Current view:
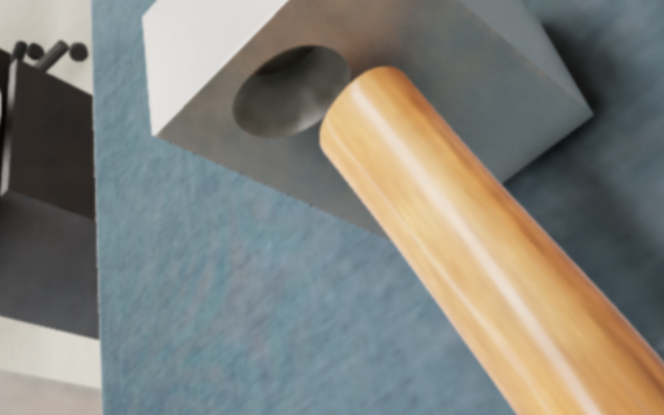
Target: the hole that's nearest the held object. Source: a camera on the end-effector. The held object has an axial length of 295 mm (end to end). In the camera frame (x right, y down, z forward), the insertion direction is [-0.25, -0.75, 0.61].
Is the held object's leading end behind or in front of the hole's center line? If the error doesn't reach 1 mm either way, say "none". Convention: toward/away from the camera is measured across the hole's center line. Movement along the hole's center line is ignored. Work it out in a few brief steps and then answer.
Leading end at x=361, y=110, hole at x=292, y=94
Gap along the axis ≈ 10.0 mm
Pushed straight in, it lands at x=353, y=84
Its miss has a component of 6.7 px away from the viewer
Scale that way ≈ 2.83 px/mm
Offset = 6.7 / 2.83 = 2.4 mm
Final answer: behind
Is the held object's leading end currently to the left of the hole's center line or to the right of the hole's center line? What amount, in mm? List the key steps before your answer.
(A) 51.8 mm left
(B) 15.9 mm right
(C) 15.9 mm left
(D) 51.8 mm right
Leading end at x=361, y=110, hole at x=292, y=94
Gap along the axis ≈ 10.0 mm
Pushed straight in, it lands at x=353, y=84
Its miss has a component of 61.5 px to the right
Scale that way ≈ 3.86 px/mm
Offset = 61.5 / 3.86 = 15.9 mm
Final answer: B
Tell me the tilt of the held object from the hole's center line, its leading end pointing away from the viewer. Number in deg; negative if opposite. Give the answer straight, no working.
6
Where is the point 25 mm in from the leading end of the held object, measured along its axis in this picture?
x=409, y=166
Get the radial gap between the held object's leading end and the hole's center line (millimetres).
16.1
